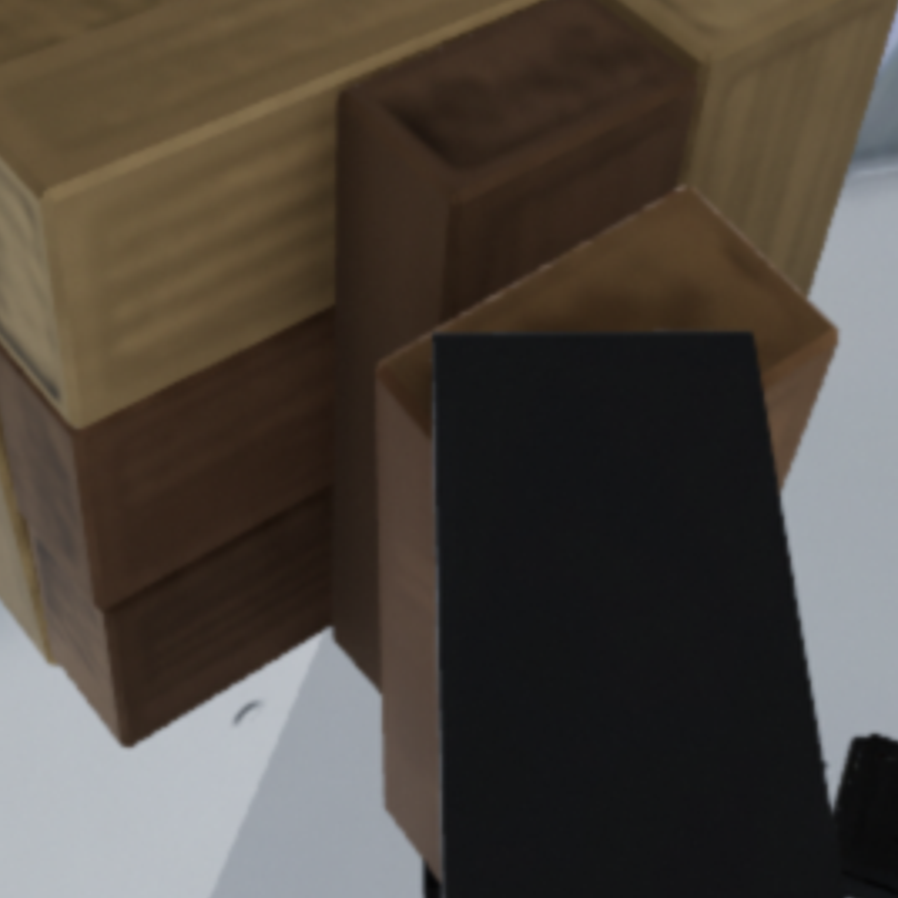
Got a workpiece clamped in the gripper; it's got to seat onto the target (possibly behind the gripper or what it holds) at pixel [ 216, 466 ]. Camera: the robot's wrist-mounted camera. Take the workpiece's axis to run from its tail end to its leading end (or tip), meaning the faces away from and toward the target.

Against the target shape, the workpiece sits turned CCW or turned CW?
CCW
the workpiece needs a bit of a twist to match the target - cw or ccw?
cw
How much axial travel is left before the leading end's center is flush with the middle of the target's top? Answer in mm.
23.0 mm
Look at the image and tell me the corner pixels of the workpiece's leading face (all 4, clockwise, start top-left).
(368, 360), (690, 174), (582, 662), (379, 803)
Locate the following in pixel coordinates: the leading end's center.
(504, 551)
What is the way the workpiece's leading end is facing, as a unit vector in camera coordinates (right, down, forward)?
[-0.61, -0.69, 0.39]
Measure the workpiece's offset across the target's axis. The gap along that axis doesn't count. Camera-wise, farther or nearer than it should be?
Nearer
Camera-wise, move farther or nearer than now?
Farther
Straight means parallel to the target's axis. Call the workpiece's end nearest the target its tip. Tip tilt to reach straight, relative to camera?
4° away from the camera.
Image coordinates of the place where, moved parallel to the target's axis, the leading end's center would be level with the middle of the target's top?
(312, 354)
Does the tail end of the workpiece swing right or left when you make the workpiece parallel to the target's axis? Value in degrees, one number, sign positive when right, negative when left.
4
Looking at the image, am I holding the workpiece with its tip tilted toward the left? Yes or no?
No
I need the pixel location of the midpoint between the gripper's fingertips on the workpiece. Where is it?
(543, 674)
